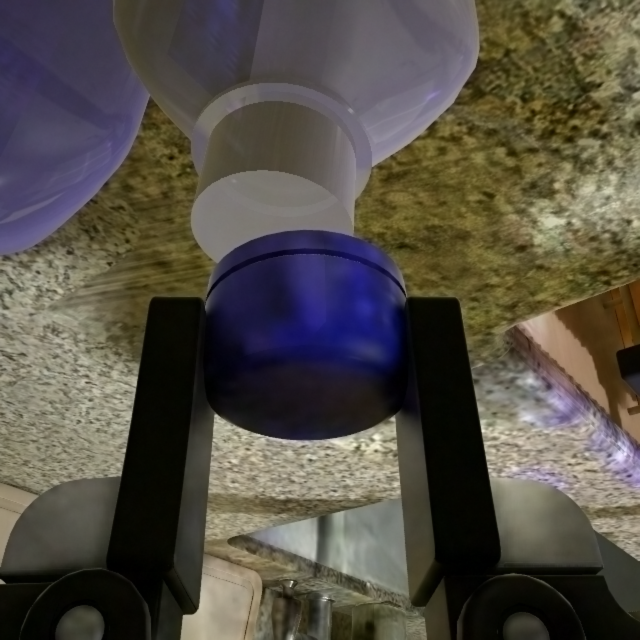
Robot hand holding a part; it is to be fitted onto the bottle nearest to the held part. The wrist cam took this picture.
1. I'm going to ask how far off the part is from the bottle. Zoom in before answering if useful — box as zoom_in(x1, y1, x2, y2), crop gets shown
zoom_in(20, 80, 400, 460)
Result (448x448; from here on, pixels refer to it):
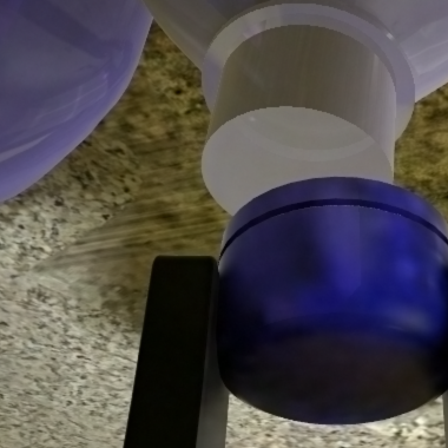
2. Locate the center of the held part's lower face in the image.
(337,253)
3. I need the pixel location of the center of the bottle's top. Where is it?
(297,179)
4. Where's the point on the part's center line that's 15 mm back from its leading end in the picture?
(338,352)
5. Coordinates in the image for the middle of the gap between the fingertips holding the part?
(339,297)
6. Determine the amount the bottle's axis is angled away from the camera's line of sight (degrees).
47°
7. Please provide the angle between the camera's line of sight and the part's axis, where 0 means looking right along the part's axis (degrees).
54°
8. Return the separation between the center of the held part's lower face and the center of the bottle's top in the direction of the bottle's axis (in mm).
9.1 mm
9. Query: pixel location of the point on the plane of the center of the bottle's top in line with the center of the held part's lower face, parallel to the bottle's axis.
(342,202)
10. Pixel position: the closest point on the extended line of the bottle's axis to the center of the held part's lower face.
(289,231)
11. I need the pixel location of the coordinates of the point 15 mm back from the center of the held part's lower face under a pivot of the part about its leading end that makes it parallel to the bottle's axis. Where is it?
(328,351)
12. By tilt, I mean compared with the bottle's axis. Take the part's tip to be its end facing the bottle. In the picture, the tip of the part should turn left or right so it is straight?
right
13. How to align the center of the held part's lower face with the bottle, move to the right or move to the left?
Left
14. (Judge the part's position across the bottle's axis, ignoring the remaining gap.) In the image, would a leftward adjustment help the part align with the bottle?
Yes
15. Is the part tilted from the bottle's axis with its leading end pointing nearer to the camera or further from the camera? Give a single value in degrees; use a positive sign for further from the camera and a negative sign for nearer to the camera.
-1
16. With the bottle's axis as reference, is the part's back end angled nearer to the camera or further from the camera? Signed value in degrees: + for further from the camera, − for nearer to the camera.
1
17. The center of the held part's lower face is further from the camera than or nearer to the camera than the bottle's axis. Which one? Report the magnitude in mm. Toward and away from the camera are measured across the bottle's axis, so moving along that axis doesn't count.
Further, 3.4 mm
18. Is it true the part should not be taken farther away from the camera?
Yes
